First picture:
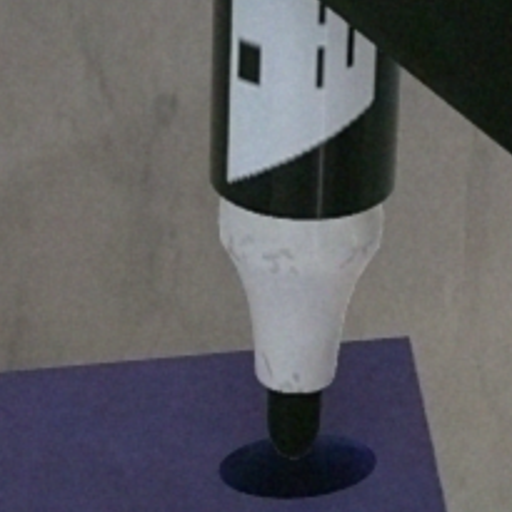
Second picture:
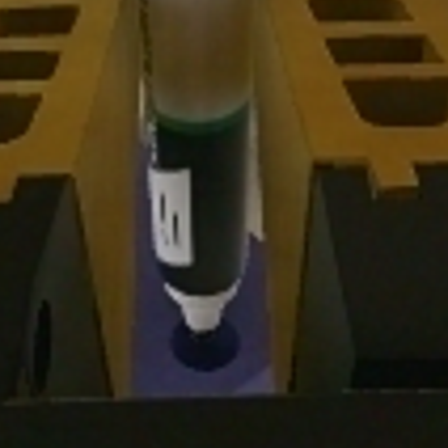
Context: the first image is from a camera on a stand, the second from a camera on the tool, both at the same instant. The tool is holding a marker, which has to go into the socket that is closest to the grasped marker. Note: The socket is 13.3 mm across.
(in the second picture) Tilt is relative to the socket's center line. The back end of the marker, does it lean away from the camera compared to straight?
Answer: No
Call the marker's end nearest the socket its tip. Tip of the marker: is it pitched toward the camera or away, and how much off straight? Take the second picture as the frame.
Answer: Away, 8°
